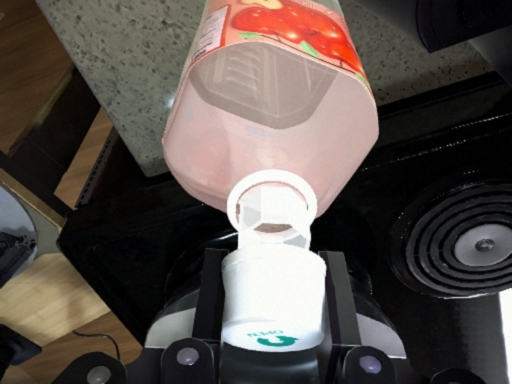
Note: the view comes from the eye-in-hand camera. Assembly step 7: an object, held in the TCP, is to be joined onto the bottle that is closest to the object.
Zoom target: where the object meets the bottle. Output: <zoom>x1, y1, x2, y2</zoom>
<zoom>140, 110, 400, 370</zoom>
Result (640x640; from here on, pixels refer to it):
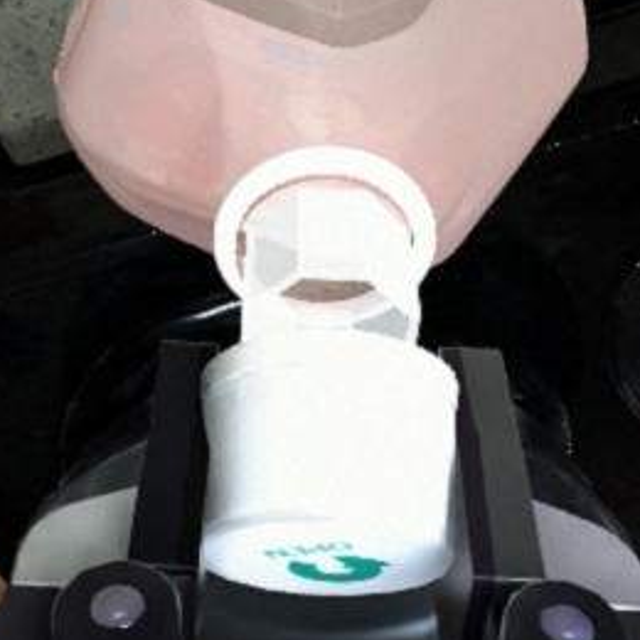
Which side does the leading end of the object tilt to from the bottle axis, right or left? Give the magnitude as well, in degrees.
Right, 2°
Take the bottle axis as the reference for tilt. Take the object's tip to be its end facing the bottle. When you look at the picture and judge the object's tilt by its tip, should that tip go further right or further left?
The tip should go further left.
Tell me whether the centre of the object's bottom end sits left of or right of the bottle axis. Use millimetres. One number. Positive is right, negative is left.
0
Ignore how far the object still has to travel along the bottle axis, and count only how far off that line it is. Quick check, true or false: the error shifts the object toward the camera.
True
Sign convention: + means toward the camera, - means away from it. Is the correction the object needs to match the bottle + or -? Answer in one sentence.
The correction is -.
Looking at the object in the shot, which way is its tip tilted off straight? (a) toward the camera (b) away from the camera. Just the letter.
a
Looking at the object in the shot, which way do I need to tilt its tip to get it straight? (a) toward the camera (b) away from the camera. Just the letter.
b
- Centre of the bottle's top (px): (328, 338)
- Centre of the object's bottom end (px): (329, 386)
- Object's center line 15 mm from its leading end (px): (327, 505)
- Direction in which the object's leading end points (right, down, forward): [0.03, -0.83, 0.55]
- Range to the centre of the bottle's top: 16.3 cm
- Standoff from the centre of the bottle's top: 14 mm
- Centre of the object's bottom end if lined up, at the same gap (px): (330, 416)
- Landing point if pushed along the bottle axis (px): (327, 308)
